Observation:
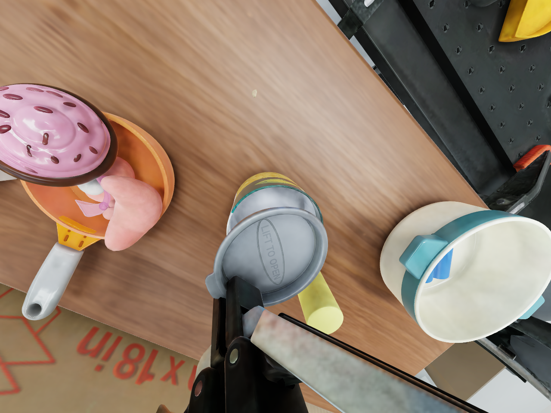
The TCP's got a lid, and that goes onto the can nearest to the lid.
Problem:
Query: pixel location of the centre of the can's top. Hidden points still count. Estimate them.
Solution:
(276, 232)

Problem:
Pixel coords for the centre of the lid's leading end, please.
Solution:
(271, 253)

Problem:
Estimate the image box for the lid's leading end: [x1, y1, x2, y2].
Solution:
[218, 206, 316, 293]

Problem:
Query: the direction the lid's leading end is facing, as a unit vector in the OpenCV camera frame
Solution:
[-0.32, -0.38, 0.87]

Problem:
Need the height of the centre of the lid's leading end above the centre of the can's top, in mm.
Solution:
16.4

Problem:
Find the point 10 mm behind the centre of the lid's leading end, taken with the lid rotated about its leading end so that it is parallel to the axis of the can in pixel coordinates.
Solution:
(273, 263)

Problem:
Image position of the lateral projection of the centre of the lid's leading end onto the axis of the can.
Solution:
(279, 244)

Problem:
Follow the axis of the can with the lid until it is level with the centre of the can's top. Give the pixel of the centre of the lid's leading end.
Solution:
(269, 240)

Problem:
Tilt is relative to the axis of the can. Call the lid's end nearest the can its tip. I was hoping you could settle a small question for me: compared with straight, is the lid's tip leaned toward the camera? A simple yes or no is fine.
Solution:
Yes

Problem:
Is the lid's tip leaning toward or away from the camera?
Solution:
It's leaning toward the camera.

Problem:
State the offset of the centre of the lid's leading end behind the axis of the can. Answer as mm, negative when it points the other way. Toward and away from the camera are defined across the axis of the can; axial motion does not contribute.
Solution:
4.2

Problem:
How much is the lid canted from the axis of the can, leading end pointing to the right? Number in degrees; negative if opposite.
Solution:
-11

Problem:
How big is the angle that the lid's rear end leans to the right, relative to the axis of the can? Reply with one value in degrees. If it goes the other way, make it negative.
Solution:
11
